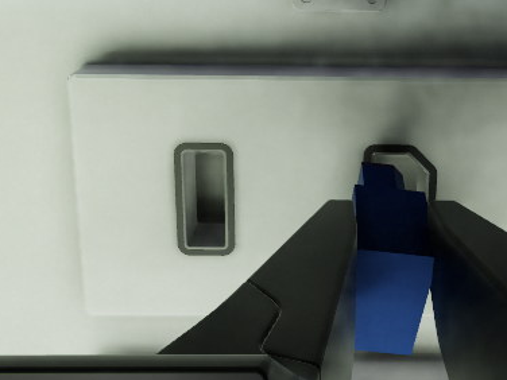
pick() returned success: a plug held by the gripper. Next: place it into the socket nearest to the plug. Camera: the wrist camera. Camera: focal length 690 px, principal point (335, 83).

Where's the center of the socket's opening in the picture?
(397, 199)
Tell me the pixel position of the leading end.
(375, 199)
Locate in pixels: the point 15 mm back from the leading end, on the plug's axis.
(381, 255)
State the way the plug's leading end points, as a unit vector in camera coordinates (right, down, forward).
[-0.01, -0.47, 0.88]
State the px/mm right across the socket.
5.2
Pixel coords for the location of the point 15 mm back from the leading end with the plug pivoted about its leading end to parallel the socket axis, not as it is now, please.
(382, 235)
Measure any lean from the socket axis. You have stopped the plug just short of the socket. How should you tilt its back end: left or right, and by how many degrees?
Right, 4°
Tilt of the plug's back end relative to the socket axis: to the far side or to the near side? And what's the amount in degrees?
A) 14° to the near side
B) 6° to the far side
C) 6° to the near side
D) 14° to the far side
D
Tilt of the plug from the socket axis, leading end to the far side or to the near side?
Near side
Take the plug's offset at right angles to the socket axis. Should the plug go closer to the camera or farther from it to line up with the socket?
Farther
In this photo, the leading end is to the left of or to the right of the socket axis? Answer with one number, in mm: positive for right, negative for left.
-4.1
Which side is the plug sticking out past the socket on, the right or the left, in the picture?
left
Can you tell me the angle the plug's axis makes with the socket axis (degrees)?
15°
